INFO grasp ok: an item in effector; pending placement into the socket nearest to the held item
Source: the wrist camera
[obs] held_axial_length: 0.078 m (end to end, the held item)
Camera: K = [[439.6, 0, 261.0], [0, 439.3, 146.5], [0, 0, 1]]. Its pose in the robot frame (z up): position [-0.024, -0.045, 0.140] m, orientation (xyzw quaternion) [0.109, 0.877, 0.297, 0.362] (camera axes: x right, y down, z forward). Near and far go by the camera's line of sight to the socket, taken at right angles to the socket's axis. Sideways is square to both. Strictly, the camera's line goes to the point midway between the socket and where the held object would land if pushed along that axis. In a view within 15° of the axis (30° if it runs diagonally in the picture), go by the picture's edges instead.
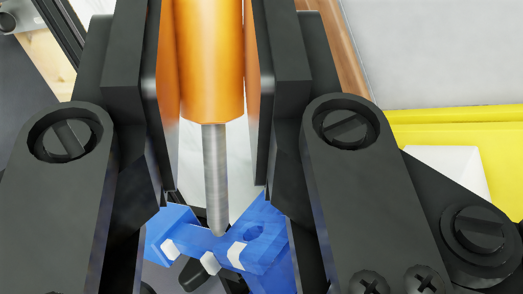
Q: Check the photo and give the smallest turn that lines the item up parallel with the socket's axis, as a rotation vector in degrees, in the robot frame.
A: [-18, 0, 16]
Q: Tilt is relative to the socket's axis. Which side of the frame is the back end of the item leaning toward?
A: Right
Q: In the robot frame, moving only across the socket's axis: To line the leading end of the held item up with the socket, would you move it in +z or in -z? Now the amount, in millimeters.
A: -z, 10 mm
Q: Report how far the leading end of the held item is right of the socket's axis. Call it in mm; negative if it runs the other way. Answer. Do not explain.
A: -8
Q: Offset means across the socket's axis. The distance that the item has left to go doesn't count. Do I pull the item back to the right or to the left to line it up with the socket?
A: right
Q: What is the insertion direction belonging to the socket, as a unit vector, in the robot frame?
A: [0.00, 1.00, 0.00]
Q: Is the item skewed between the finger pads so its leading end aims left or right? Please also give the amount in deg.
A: 0°
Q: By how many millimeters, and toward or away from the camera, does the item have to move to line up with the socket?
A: 5 mm away from the camera.
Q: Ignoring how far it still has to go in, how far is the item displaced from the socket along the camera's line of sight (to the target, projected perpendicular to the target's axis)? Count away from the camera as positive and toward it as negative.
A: -5 mm
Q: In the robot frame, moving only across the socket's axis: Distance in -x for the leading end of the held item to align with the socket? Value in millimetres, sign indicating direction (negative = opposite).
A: 0
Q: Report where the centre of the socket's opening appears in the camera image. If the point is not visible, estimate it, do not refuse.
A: (251, 230)
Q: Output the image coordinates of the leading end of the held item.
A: (218, 234)
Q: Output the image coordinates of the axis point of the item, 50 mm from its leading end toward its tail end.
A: (209, 54)
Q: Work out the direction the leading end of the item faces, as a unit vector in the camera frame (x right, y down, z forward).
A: [0.00, 0.91, 0.42]
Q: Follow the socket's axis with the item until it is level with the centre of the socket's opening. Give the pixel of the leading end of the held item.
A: (231, 255)
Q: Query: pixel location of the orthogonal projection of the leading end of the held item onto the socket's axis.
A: (239, 210)
